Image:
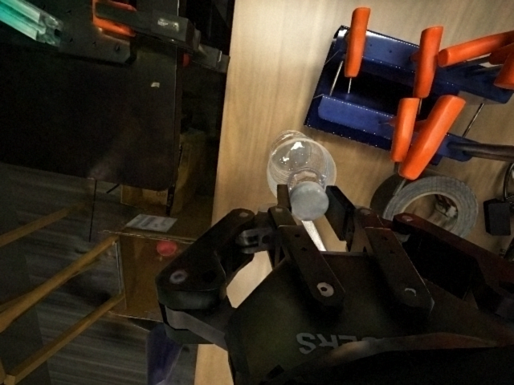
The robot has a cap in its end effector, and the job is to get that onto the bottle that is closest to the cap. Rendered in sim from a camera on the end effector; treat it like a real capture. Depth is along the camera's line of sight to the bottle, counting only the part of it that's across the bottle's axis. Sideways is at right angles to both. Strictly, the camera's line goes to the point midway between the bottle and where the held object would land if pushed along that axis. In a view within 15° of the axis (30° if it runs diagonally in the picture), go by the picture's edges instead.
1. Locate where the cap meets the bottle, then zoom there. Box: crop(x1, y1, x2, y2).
crop(260, 140, 360, 240)
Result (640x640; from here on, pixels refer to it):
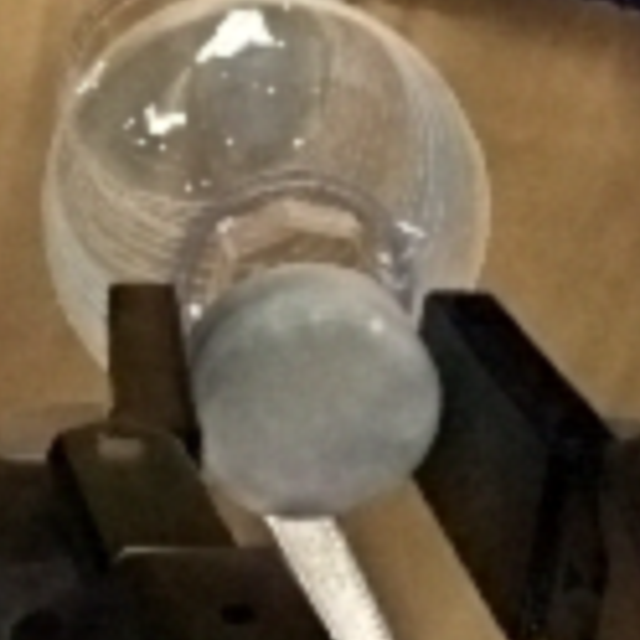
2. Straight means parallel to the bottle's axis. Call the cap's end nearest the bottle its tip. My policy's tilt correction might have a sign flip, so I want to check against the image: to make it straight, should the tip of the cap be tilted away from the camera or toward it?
The tip should be tilted away from the camera.
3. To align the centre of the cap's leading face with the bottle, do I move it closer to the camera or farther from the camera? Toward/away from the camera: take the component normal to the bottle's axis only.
closer
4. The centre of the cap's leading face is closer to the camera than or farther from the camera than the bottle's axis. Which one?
farther
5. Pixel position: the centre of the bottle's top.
(302, 305)
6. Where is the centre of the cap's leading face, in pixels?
(296, 370)
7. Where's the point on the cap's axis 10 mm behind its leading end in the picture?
(312, 420)
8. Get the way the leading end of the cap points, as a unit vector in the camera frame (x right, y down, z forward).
[0.02, -0.50, 0.87]
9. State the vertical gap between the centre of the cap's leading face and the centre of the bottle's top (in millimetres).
12.2
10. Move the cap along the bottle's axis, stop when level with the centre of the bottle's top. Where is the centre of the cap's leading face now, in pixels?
(284, 334)
